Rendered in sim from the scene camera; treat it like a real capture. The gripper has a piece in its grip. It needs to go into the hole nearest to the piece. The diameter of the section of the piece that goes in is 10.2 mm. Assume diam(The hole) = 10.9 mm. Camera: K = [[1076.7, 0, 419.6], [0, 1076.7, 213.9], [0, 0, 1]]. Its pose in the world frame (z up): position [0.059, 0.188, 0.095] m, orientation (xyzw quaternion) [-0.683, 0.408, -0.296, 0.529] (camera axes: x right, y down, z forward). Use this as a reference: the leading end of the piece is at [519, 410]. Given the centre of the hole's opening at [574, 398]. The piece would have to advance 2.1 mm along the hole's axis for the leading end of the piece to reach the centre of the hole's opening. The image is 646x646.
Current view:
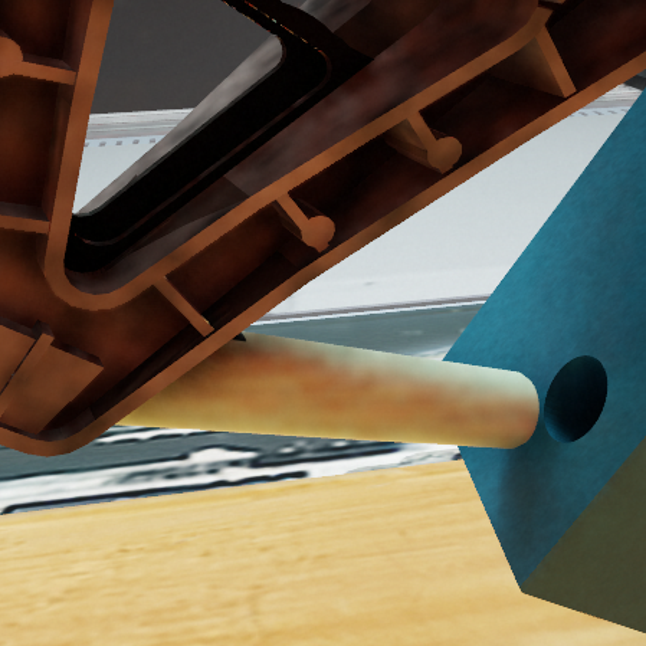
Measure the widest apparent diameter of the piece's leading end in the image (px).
77 px
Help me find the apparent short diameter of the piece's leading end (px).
46 px
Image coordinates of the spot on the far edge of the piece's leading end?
[498, 401]
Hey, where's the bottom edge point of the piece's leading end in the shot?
[511, 447]
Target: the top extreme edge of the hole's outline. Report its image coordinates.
[592, 356]
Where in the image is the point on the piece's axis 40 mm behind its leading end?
[216, 379]
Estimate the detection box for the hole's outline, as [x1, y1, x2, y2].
[543, 355, 607, 442]
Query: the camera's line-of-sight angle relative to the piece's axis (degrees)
53°
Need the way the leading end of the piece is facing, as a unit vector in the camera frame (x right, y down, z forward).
[0.84, 0.18, 0.51]
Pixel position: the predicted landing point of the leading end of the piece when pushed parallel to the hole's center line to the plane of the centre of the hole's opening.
[532, 416]
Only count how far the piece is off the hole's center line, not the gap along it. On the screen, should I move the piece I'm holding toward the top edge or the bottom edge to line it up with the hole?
top
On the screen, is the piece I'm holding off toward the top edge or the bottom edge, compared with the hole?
bottom
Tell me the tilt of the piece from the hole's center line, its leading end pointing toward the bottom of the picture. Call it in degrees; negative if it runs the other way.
-14
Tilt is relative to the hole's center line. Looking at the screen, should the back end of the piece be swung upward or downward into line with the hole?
upward
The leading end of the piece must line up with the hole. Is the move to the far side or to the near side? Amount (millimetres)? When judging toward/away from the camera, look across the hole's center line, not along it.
Near side, 6.4 mm
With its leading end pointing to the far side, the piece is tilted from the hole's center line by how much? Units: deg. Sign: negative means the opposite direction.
+2
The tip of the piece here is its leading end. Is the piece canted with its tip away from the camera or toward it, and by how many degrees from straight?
Tip away from the camera, 2°
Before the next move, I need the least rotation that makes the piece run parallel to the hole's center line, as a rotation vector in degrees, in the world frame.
[6, 12, -4]
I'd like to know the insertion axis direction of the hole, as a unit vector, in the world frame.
[0.67, -0.51, -0.53]
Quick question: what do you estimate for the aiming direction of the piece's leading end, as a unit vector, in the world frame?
[0.80, -0.51, -0.33]
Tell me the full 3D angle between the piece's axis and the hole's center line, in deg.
14°
